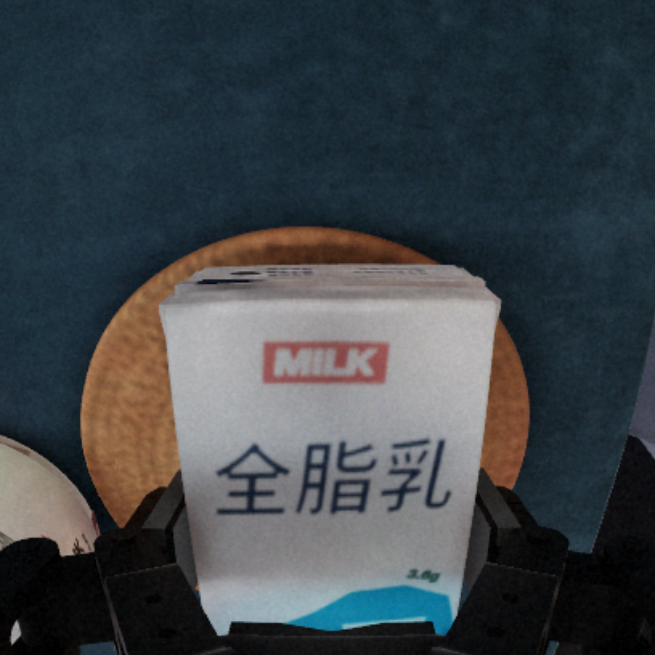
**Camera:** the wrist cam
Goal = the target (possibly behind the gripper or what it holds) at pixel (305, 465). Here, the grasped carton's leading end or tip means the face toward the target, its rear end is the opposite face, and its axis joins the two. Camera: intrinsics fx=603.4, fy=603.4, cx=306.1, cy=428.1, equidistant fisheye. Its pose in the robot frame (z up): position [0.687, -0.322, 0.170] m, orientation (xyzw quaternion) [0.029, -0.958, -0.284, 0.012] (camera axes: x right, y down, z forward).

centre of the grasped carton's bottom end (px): [330, 455]
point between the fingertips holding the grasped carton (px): [331, 505]
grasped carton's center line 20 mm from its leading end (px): [330, 493]
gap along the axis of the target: 2.47 cm
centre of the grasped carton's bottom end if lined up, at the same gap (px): [305, 514]
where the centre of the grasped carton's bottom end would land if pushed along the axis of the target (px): [327, 409]
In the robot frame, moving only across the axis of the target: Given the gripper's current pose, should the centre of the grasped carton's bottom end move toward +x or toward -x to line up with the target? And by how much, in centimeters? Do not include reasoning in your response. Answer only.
0.54 cm +x
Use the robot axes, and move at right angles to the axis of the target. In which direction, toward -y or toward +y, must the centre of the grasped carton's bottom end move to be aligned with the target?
+y
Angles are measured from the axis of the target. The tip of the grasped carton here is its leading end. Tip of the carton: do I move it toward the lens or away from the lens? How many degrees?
Toward the lens, 7°
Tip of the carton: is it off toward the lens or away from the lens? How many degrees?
Away from the lens, 7°
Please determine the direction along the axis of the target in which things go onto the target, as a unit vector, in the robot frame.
[0.00, 0.00, -1.00]
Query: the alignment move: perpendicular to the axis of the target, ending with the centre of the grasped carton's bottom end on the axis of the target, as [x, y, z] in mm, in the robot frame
[5.4, 22.2, 0.0]
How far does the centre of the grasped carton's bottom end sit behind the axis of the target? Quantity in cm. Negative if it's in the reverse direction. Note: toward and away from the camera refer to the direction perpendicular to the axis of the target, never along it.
-2.15
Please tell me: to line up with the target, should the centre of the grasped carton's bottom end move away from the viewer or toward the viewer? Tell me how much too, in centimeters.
2.15 cm away
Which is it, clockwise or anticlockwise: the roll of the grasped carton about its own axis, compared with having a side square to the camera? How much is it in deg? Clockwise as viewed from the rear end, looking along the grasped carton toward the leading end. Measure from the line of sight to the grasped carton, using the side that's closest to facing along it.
0°
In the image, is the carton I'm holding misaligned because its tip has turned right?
Yes
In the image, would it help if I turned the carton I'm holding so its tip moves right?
No
